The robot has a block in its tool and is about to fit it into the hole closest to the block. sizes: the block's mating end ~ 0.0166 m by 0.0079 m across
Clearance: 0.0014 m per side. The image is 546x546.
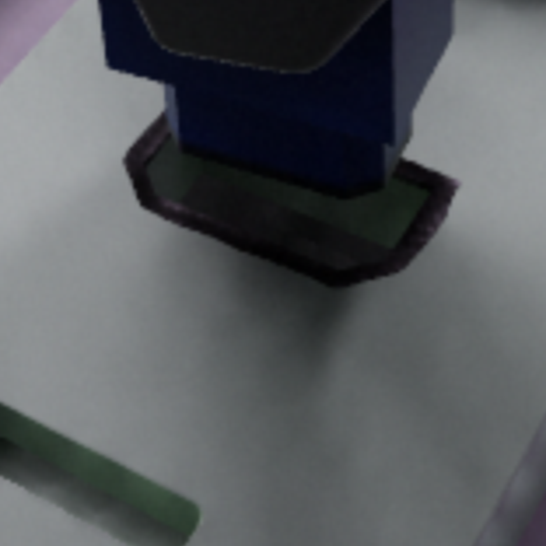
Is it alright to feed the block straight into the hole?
No. Roll the block 6° clockwise, as seen from its top. Then slide it straight in.
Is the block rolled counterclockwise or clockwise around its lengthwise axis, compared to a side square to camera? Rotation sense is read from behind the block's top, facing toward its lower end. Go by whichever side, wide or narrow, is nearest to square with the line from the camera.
Clockwise
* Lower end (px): [282, 140]
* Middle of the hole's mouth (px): [278, 185]
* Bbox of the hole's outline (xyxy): [146, 103, 426, 269]
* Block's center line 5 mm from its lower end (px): [279, 90]
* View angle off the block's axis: 46°
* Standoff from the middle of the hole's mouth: 4.3 mm
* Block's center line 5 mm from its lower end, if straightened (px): [280, 91]
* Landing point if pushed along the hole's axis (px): [283, 180]
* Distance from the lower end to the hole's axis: 0.6 mm
